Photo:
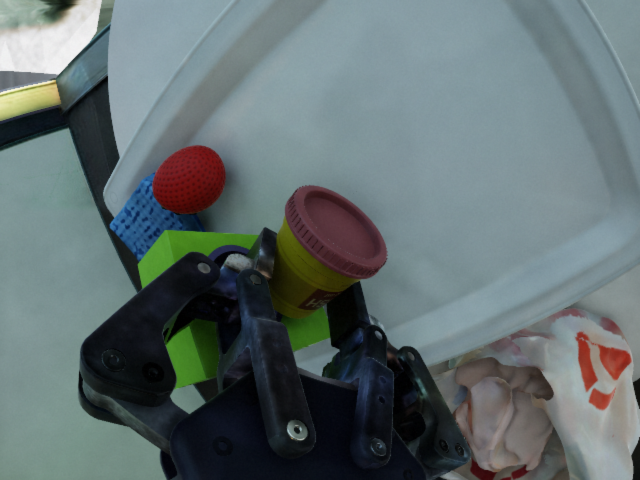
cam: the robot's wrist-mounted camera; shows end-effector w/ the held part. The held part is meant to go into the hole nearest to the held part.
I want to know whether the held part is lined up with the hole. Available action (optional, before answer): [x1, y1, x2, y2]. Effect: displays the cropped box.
[150, 170, 420, 440]
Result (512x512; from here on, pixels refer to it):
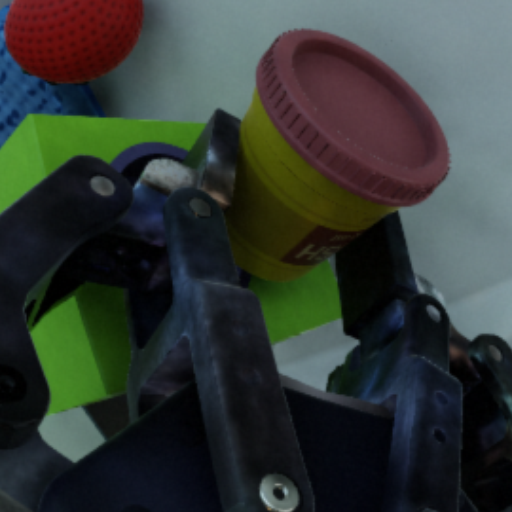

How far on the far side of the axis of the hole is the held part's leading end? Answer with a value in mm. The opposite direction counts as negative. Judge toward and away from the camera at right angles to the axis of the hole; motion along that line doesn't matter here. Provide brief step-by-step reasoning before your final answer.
Leading end at [261, 227], hole at [181, 226]
Gap along the axis ≈ 6.2 mm
Pushed straight in, it lands at [246, 235]
Its miss has a component of 51.0 px further from the camera
Scale that way ≈ 2.52 px/mm
Offset = 51.0 / 2.52 = 20.2 mm
Final answer: 20.2

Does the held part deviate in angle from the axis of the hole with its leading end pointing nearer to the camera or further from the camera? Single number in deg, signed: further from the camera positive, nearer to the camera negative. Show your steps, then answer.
If it were straight, the held part would be seen about 50° from end-on
It's seen about 49° from end-on
Its rear end leans 50 - 49 = 1° nearer to the camera, so its leading end points further from the camera
Final answer: 1

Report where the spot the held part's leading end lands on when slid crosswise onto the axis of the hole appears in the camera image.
[195, 217]
